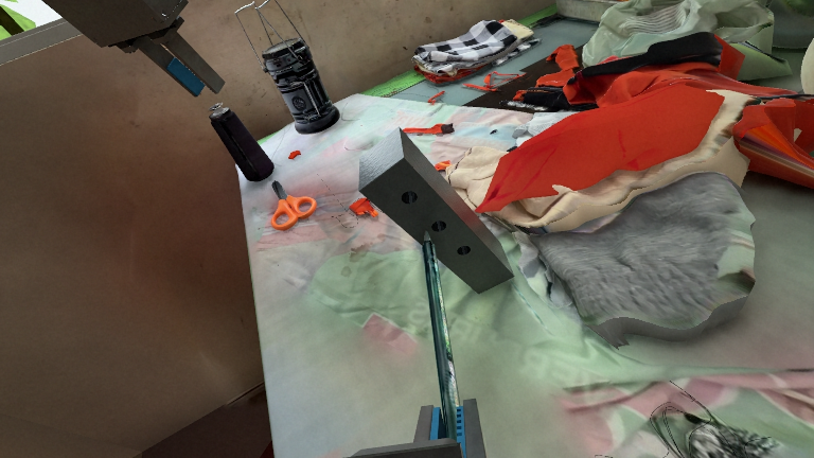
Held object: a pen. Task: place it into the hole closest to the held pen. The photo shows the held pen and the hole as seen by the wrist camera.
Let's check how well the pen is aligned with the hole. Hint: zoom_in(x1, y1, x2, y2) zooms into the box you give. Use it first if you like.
zoom_in(360, 170, 470, 280)
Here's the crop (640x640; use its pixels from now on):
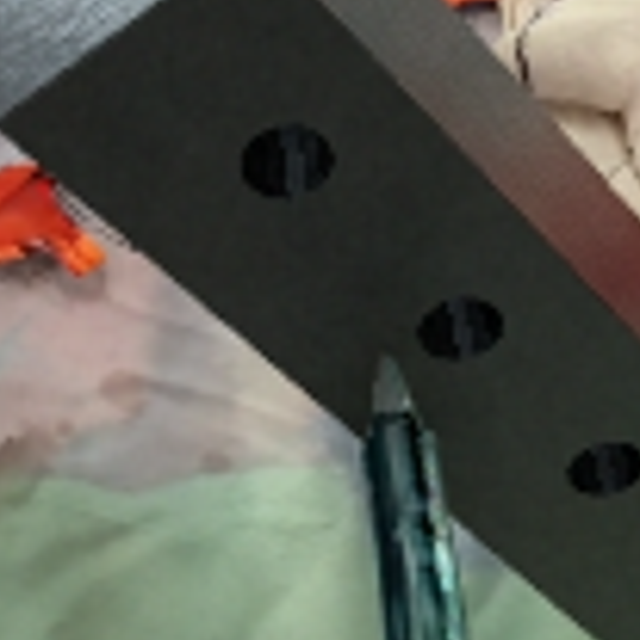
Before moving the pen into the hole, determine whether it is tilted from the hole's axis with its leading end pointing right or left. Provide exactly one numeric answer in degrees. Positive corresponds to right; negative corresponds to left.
2
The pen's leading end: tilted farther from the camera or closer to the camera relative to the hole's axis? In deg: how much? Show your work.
Leading end at x=384, y=348
30 mm back along its center line: x=415, y=560
If it were straight, that would be at x=421, y=539
The difference has a component of 20.1 px farther from the camera
At about 5.99 px/mm, that's 20.1 / 5.99 = 3.4 mm
Its tail end leans asin(3.4 / 30) = 7° that way, so its leading end points closer to the camera
Final answer: 7° closer
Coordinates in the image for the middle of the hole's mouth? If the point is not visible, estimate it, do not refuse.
x=460, y=329
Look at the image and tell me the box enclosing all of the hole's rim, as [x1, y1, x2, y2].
[418, 297, 502, 360]
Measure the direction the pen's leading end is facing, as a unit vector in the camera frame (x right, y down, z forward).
[-0.07, -0.76, 0.64]
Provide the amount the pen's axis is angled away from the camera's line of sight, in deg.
51
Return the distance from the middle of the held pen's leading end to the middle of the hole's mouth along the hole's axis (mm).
0.1
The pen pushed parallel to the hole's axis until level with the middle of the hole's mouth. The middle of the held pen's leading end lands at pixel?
x=384, y=347
